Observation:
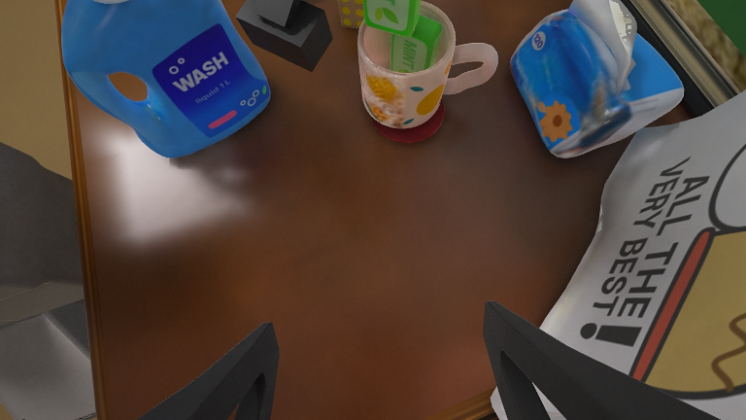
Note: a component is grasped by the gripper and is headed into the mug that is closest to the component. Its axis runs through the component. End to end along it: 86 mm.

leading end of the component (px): (391, 24)
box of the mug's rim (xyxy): [362, 1, 451, 72]
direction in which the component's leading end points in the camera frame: [0.03, 0.28, 0.96]
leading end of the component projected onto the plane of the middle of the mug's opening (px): (391, 28)
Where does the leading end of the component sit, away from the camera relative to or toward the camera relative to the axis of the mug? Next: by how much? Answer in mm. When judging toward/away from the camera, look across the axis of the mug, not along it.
away, 7 mm
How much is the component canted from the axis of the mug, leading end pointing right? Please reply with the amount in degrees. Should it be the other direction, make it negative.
0
